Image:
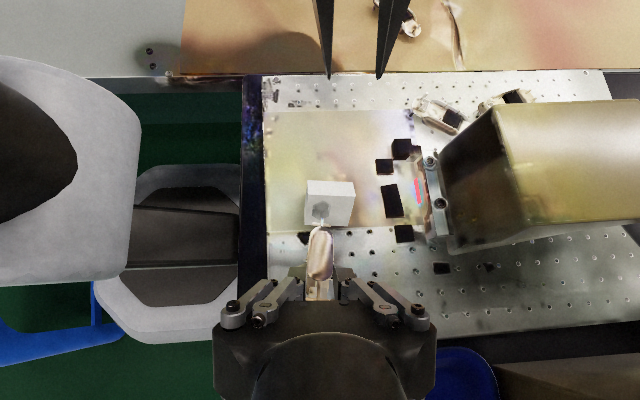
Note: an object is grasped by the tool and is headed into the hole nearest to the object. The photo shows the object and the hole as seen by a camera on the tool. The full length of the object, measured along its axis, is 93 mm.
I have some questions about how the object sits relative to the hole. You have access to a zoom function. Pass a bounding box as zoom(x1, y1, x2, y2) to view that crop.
zoom(210, 140, 370, 300)
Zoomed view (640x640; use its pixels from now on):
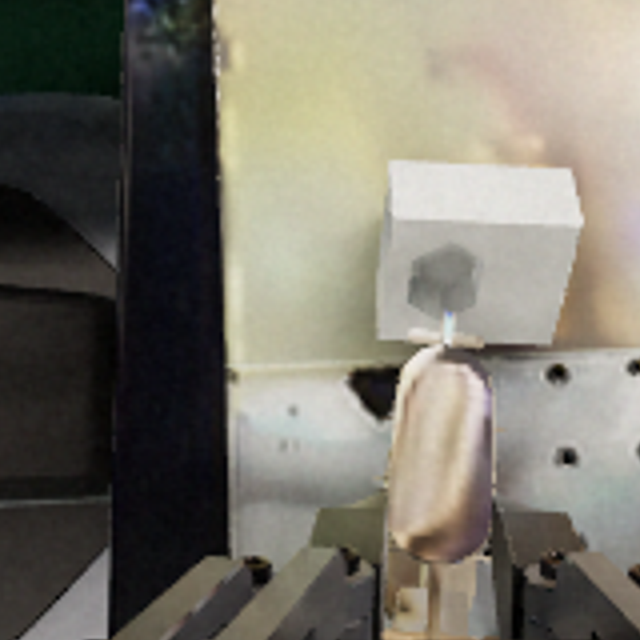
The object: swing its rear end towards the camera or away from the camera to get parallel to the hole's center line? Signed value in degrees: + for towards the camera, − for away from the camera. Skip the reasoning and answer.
0.0
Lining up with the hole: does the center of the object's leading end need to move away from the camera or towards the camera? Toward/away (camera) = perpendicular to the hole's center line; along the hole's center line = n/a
Away
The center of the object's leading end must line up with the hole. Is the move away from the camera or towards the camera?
Away
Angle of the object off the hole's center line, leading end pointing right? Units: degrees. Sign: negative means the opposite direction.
5.8
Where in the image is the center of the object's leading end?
(444, 330)
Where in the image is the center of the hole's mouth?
(445, 282)
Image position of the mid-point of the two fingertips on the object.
(438, 504)
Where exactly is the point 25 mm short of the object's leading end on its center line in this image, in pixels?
(439, 411)
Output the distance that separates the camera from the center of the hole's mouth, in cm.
28.6 cm
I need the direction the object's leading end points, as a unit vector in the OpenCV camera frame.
[0.04, -0.68, 0.73]
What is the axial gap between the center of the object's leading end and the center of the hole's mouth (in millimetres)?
20.4
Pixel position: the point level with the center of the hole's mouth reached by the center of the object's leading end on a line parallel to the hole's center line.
(439, 272)
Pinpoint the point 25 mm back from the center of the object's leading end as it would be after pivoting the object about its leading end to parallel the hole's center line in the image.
(450, 410)
